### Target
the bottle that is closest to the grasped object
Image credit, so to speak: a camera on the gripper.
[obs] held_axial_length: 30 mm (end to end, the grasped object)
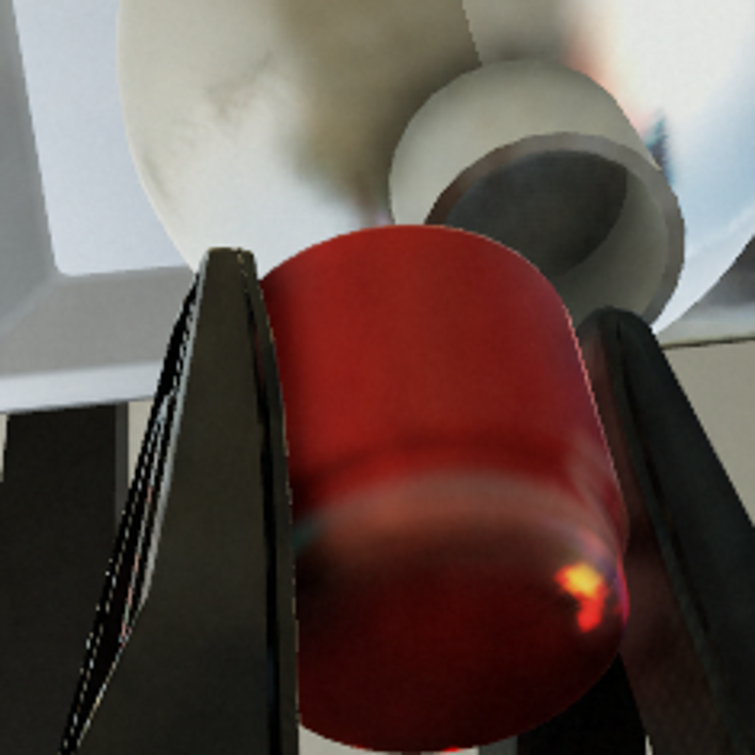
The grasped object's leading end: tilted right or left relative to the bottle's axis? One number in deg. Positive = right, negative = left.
4
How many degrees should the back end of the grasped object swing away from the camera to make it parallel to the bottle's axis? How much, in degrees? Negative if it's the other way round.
-12
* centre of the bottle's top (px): (550, 260)
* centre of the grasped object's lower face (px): (390, 356)
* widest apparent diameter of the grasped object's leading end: 359 px
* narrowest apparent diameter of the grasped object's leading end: 264 px
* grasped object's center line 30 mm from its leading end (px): (445, 659)
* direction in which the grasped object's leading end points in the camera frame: [-0.09, -0.69, 0.72]
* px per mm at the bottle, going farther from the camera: 10.8
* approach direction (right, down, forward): [-0.09, -0.52, 0.85]
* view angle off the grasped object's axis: 43°
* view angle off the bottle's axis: 29°
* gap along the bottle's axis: 8.3 mm
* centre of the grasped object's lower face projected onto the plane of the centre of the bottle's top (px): (378, 307)
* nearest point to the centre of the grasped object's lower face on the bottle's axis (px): (571, 308)
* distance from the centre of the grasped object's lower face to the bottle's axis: 14.5 mm
